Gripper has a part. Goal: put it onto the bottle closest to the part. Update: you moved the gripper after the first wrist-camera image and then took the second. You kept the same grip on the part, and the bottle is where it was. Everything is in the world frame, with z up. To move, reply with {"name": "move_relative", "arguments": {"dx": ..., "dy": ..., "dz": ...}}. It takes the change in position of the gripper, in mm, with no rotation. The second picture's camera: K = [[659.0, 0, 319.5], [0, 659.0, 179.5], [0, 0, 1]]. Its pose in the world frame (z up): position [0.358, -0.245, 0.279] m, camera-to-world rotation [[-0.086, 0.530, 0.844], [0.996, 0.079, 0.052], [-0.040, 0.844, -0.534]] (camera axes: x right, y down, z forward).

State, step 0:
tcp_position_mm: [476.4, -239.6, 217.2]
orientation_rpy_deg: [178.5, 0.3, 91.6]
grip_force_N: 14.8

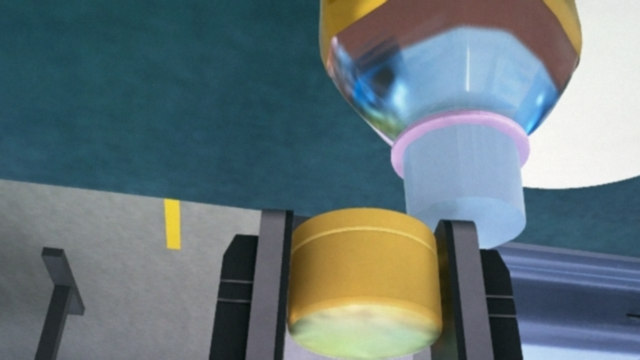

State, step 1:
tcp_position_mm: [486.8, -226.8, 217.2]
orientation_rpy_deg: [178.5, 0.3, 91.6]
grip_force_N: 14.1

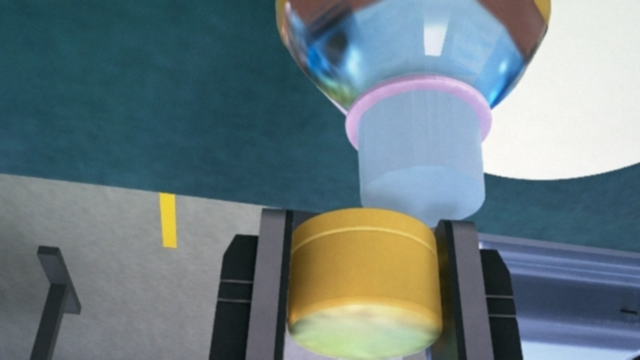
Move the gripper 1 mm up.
{"name": "move_relative", "arguments": {"dx": 0.0, "dy": 0.0, "dz": 1.0}}
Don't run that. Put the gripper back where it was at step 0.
{"name": "move_relative", "arguments": {"dx": -10.4, "dy": -12.8, "dz": 0.0}}
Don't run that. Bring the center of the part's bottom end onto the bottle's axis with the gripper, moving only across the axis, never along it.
{"name": "move_relative", "arguments": {"dx": -6.7, "dy": 12.3, "dz": 0.0}}
